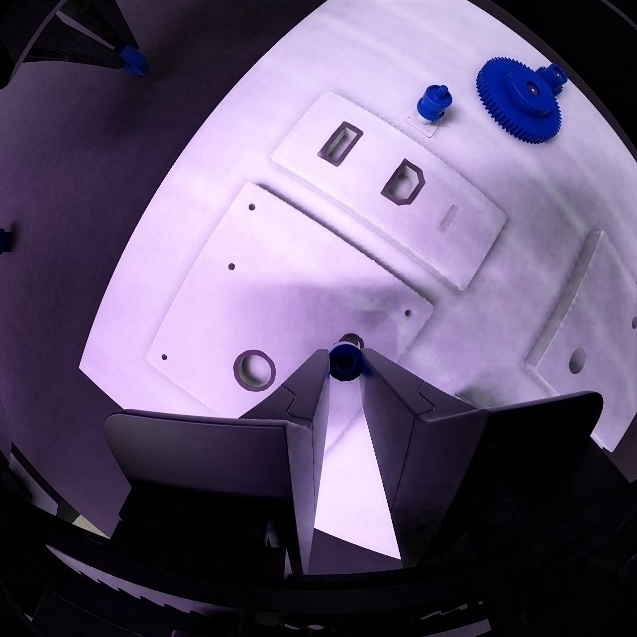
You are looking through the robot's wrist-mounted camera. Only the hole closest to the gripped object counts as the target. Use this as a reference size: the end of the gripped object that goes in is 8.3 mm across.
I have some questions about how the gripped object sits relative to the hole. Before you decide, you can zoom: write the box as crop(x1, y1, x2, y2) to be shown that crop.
crop(290, 300, 390, 400)
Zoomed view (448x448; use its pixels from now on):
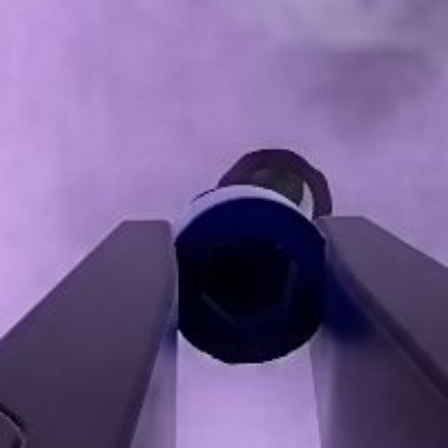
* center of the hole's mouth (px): [272, 208]
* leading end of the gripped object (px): [223, 229]
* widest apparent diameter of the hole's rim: 83 px
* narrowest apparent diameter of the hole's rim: 79 px
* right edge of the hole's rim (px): [314, 208]
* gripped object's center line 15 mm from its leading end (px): [236, 254]
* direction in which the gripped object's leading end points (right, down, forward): [0.00, -0.03, 1.00]

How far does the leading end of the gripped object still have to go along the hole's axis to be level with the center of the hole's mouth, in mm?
Unclear when looking along the axis: about 3 to 19 mm. A look from the side would settle it.
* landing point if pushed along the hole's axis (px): [215, 194]
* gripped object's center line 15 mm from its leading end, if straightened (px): [232, 273]

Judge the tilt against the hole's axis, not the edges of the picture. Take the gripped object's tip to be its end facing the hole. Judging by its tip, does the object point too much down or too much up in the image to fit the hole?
down

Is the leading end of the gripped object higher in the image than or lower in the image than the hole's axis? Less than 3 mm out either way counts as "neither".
neither

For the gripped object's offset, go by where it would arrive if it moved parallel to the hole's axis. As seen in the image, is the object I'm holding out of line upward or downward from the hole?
upward
